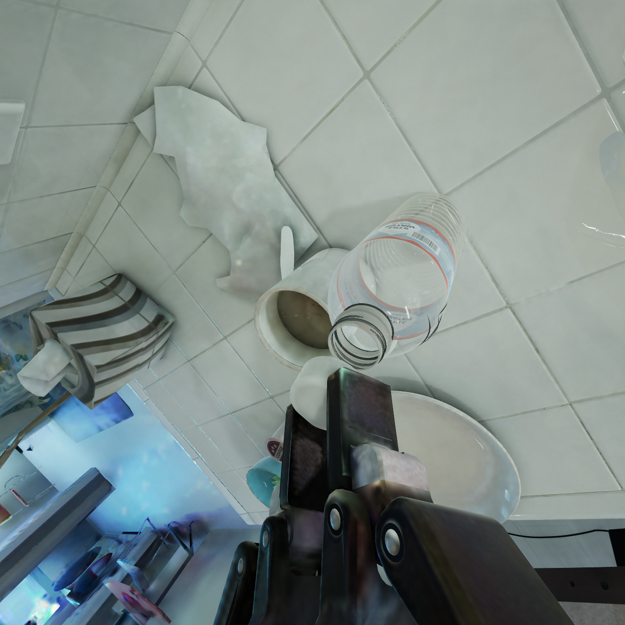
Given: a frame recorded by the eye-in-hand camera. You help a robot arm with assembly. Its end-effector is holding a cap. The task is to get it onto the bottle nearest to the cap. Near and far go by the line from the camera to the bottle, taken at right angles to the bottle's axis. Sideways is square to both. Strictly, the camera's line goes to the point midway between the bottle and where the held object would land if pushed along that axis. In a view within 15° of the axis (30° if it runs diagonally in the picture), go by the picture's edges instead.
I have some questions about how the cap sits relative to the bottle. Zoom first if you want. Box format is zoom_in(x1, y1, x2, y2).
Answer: zoom_in(270, 280, 400, 410)
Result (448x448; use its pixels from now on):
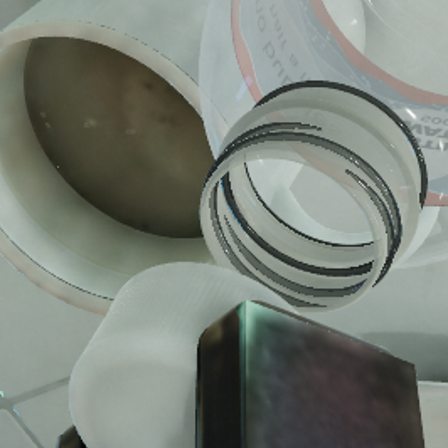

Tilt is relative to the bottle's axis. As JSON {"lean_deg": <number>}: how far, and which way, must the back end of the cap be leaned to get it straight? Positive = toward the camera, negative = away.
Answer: {"lean_deg": 2}

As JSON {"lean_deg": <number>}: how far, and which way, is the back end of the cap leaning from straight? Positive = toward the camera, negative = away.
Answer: {"lean_deg": -2}

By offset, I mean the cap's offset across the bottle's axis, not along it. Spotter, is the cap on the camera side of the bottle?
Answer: No
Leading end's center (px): (217, 354)
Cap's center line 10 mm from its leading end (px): (184, 418)
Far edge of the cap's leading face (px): (177, 418)
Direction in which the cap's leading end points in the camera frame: [0.39, -0.51, 0.77]
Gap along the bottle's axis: 21.6 mm
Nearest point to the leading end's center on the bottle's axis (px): (220, 342)
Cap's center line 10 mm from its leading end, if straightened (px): (180, 413)
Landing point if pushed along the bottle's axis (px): (284, 247)
